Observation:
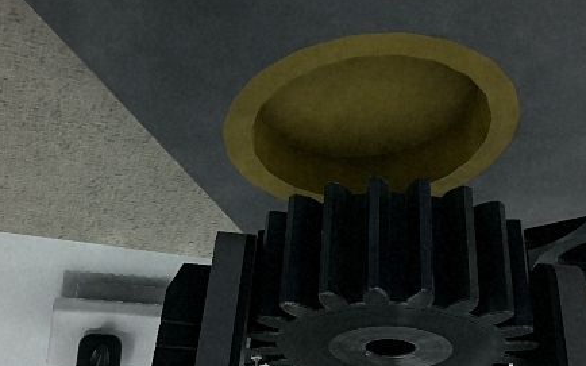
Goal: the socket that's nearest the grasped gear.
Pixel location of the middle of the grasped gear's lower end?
(390, 246)

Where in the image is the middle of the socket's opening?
(371, 135)

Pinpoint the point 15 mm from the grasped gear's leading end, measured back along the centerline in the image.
(390, 321)

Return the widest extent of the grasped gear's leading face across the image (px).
266

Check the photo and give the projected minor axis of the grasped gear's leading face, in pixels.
124

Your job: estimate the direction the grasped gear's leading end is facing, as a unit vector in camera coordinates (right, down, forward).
[0.04, -0.83, 0.56]

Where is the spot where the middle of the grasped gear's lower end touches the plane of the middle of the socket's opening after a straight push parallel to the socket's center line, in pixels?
(376, 129)

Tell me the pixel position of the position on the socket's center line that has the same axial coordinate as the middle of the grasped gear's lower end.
(385, 251)

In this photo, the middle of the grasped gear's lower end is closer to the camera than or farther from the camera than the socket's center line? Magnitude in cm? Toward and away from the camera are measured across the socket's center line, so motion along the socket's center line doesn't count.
0.2 cm closer

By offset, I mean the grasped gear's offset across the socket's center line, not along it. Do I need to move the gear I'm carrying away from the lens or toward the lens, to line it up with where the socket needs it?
I need to move it away from the lens.

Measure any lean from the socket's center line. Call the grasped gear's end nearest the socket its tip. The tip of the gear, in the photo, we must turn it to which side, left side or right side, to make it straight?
left

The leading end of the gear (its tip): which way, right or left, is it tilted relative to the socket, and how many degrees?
Right, 6°
